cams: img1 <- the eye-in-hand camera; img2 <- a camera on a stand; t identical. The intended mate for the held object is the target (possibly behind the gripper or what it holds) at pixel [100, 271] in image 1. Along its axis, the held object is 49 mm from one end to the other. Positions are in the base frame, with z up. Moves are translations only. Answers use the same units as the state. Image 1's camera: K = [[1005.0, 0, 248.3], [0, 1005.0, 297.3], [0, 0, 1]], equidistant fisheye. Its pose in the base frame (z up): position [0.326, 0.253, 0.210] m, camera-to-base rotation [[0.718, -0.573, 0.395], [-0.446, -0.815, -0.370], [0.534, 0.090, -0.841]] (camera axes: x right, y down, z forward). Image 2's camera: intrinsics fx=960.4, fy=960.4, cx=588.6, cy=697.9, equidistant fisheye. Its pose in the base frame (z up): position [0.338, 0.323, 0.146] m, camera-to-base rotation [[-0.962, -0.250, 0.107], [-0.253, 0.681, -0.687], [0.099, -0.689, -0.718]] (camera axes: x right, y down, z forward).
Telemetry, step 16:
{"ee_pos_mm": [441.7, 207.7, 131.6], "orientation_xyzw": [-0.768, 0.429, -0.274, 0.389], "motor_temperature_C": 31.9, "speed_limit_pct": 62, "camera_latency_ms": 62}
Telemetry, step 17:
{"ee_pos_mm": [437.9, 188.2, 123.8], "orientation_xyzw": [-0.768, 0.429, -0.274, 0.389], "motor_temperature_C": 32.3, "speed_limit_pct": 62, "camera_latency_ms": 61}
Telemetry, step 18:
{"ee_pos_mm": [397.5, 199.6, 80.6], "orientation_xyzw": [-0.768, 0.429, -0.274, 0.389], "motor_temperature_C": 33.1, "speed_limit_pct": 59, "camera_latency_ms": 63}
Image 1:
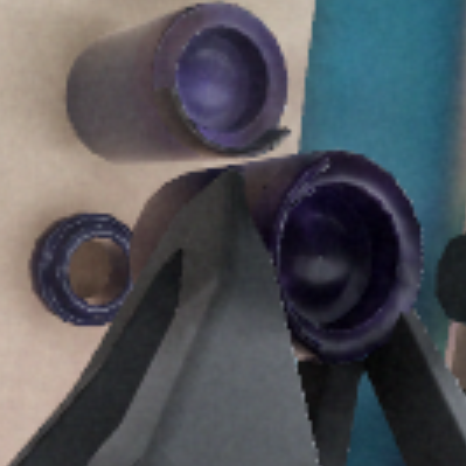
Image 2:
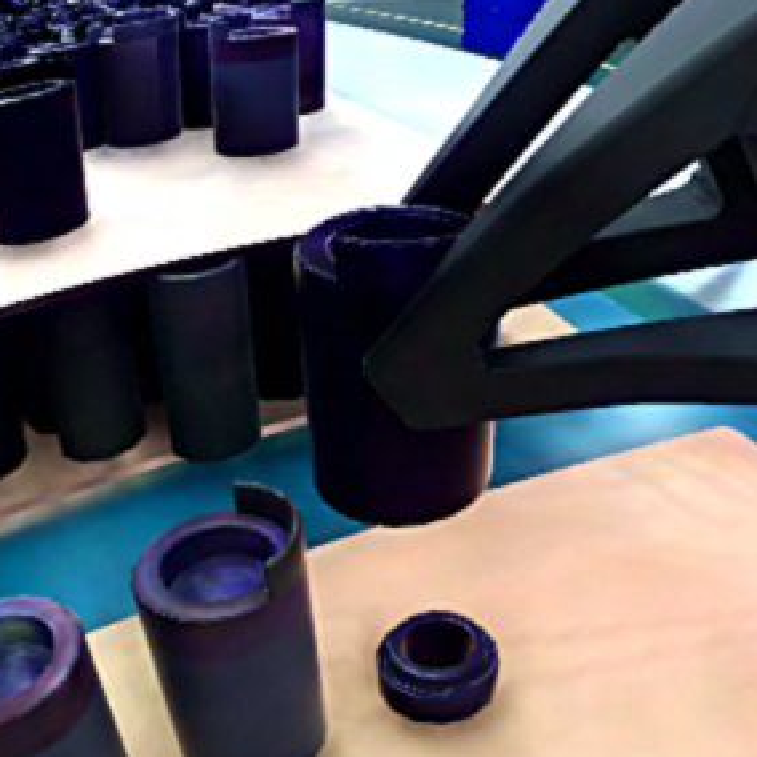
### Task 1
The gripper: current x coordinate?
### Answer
397.5
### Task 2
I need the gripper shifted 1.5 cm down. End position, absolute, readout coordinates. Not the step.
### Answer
[397.5, 199.6, 65.6]
